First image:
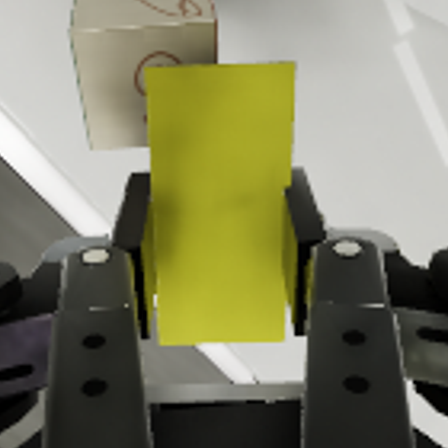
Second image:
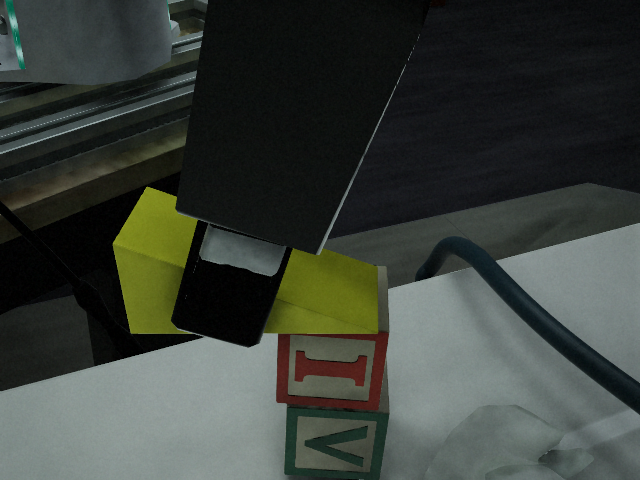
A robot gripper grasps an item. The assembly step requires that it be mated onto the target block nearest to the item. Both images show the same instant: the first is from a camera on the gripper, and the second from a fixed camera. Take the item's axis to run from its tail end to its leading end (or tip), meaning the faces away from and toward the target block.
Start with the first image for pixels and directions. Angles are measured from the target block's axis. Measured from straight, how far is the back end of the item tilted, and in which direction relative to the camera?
6°, away from the camera

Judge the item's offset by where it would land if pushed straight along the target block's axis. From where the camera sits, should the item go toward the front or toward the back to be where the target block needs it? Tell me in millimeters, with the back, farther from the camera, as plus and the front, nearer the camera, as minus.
-20.1 mm

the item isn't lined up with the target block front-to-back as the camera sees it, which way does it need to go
forward, toward the camera

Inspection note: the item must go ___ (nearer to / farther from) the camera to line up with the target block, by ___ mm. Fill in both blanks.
Nearer to, 20.1 mm

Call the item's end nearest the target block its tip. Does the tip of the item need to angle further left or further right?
Further left

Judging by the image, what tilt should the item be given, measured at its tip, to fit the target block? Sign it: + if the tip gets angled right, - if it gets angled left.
-4°

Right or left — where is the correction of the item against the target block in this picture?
Left
